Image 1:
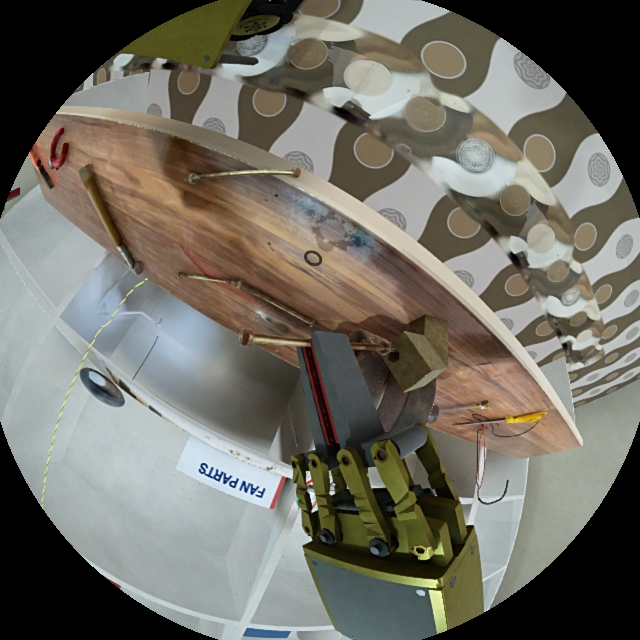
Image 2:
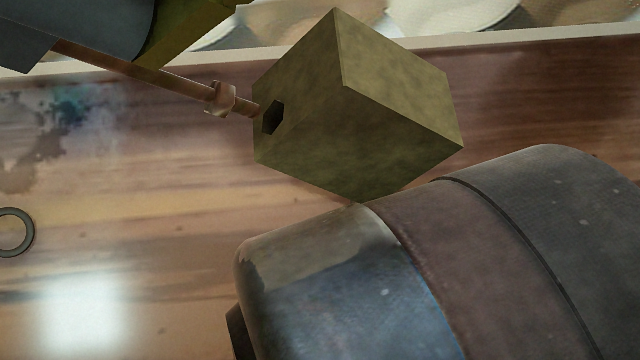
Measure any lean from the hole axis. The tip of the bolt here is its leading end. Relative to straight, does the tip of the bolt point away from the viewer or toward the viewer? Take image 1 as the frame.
toward
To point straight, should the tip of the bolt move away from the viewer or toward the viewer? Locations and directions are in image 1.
away
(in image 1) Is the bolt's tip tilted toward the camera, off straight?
Yes.
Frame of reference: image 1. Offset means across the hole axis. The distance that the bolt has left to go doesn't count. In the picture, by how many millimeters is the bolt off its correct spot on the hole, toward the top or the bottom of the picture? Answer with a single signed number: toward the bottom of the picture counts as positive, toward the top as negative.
-6.1 mm
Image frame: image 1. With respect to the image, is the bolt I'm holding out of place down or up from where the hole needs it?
up
